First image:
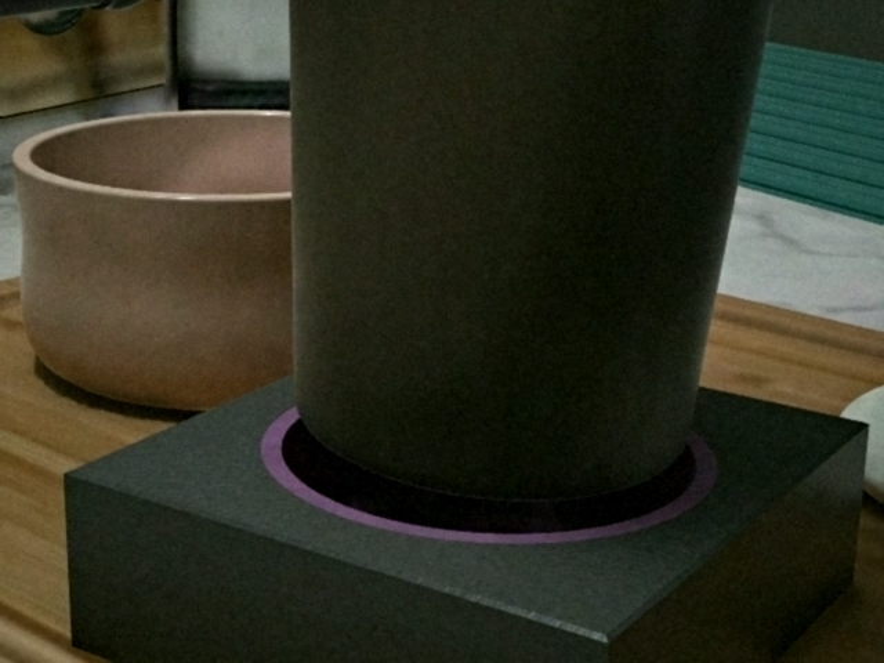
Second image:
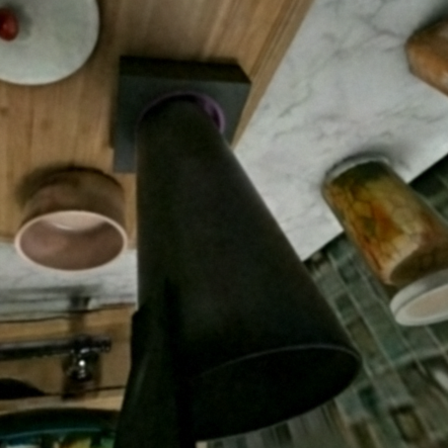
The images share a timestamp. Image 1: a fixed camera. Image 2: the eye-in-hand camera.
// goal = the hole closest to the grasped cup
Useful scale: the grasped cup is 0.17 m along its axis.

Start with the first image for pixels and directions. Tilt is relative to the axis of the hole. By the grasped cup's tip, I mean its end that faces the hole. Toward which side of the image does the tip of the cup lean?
Left
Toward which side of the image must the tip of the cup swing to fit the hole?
Right
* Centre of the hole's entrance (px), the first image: (487, 449)
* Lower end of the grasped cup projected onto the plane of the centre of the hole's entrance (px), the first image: (489, 439)
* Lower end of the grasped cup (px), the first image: (489, 417)
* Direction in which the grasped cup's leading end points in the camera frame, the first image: [-0.07, 0.93, 0.36]
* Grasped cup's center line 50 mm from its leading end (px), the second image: (187, 177)
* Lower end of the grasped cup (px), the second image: (175, 136)
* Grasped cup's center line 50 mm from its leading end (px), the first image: (511, 153)
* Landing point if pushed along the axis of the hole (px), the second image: (174, 133)
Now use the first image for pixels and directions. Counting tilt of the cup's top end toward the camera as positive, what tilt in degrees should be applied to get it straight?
-3°
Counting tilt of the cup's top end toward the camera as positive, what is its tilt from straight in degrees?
3°
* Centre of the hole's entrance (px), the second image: (179, 131)
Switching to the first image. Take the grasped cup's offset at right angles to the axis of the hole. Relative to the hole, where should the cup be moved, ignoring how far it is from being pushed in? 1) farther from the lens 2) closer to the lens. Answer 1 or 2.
2
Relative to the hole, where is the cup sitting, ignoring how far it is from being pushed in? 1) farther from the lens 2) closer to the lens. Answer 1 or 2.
1
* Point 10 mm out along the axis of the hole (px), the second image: (181, 138)
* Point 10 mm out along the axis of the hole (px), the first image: (489, 397)
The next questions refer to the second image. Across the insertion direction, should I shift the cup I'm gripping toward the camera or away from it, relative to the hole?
I should shift it toward the camera.
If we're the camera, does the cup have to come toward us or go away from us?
toward us
